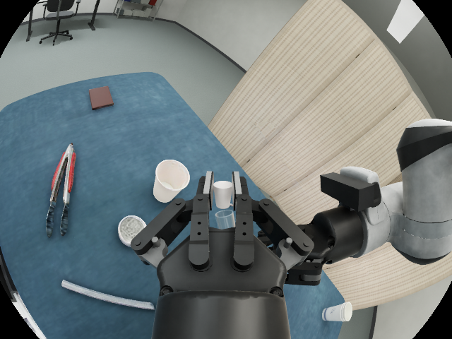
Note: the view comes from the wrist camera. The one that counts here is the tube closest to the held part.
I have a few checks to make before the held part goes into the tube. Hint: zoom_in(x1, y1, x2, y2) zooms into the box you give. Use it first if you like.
zoom_in(180, 140, 280, 240)
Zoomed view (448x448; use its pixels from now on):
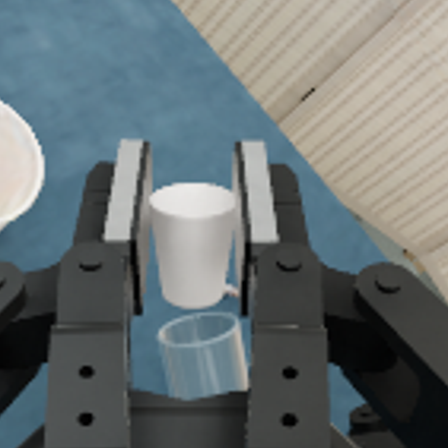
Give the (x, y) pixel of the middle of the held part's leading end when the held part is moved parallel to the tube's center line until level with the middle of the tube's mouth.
(199, 326)
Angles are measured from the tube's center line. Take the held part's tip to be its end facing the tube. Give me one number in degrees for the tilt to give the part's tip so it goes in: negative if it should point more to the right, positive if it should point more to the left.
-9.6°
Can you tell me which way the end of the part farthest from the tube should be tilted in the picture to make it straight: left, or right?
Left
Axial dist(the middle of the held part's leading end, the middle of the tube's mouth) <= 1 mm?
no
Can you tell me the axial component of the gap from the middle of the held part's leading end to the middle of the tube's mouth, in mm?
8.9
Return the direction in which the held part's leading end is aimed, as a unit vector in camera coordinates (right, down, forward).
[-0.01, 0.95, 0.30]
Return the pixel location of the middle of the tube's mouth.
(197, 326)
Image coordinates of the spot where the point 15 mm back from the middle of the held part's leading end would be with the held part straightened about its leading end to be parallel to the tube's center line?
(182, 237)
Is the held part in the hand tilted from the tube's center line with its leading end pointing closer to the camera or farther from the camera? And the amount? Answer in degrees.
10.7 degrees farther
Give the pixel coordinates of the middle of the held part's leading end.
(192, 294)
